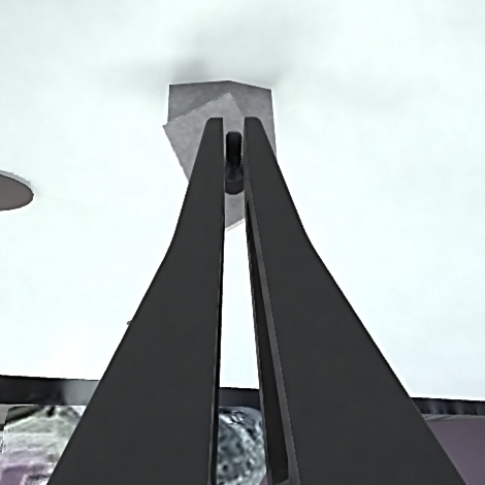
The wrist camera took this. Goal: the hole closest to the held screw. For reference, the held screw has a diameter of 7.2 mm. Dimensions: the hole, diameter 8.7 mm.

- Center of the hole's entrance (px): (232, 179)
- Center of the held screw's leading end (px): (233, 167)
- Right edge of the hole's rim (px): (247, 179)
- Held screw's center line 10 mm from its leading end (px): (233, 150)
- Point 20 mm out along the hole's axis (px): (234, 166)

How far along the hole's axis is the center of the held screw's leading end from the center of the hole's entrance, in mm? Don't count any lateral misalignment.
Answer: Can't tell exactly from nearly end-on: about 23 to 40 mm. A side view would settle it.
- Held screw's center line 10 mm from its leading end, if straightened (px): (233, 158)
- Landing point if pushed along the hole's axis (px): (231, 190)

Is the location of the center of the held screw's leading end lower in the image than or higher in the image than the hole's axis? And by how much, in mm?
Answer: Lower, 3.0 mm

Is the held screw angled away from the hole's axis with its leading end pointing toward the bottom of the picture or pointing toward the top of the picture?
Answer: Down
